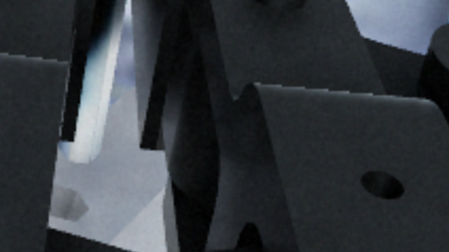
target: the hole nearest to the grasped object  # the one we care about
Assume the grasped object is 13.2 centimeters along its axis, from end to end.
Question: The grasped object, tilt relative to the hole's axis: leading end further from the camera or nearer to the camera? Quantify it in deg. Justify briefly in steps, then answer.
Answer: Leading end at (79, 149)
20 mm back along its center line: (97, 39)
If it were straight, that would be at (121, 39)
The difference has a component of 6.8 px nearer to the camera
At about 4.02 px/mm, that's 6.8 / 4.02 = 1.7 mm
Its rear end leans asin(1.7 / 20) = 5° that way, so its leading end points further from the camera
=> 5° further
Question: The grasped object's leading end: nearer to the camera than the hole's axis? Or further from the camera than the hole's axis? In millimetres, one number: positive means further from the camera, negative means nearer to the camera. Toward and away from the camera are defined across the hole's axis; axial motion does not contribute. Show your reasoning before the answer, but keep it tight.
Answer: Leading end at (79, 149), hole at (64, 202)
Gap along the axis ≈ 5.6 mm
Pushed straight in, it lands at (68, 178)
Its miss has a component of 24.2 px further from the camera
Scale that way ≈ 4.62 px/mm
Offset = 24.2 / 4.62 = 5.2 mm
=> 5.2
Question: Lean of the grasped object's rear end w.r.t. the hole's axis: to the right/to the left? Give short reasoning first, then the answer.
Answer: Leading end at (79, 149)
20 mm back along its center line: (97, 39)
If it were straight, that would be at (121, 39)
The difference has a component of 22.3 px to the left
At about 7.48 px/mm, that's 22.3 / 7.48 = 3.0 mm
Its rear end leans asin(3.0 / 20) = 9° that way, so its leading end points to the right
=> left
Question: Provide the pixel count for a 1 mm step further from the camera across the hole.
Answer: 4.8
